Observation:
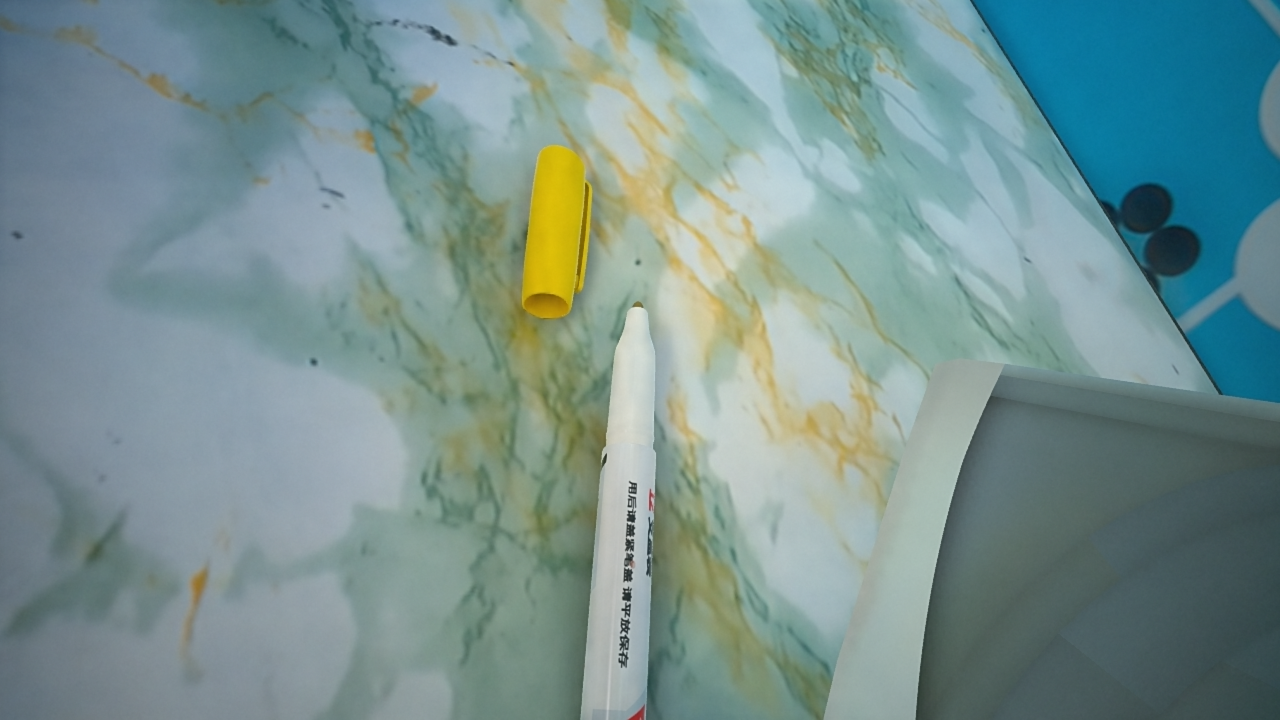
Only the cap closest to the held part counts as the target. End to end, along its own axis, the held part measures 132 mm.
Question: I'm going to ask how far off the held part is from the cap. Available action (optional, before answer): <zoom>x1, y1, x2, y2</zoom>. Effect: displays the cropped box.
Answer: <zoom>470, 190, 850, 570</zoom>
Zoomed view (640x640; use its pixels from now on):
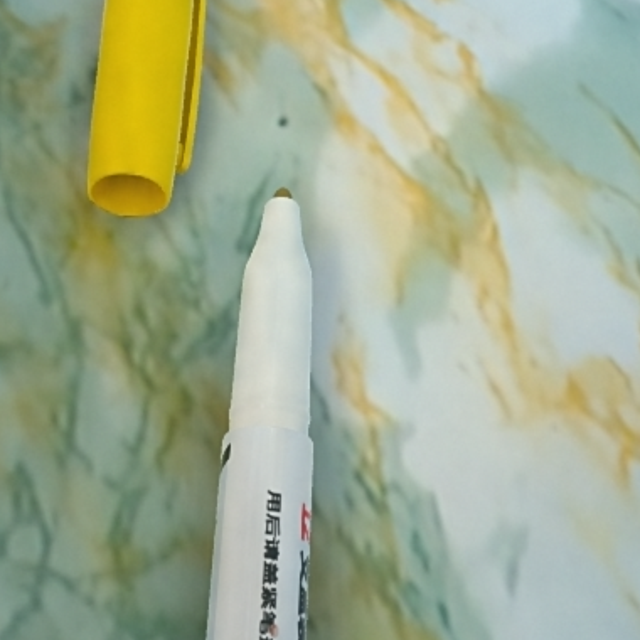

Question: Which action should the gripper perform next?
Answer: Tilt the held part's back end 3° nearer to the camera, pivoting on its leading end. Shift the held part 19 mm to the left and 8 mm further from the camera. Then guide it straight in.

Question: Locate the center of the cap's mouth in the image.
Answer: (128, 195)

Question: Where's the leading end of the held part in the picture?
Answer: (283, 188)

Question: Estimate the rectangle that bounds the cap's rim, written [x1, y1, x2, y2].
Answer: [92, 174, 165, 215]

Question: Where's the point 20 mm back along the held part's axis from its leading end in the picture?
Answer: (274, 336)

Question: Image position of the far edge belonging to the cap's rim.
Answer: (129, 215)

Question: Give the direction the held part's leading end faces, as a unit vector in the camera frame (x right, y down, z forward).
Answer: [0.05, -0.89, 0.46]

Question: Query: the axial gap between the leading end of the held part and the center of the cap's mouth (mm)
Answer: 2 mm
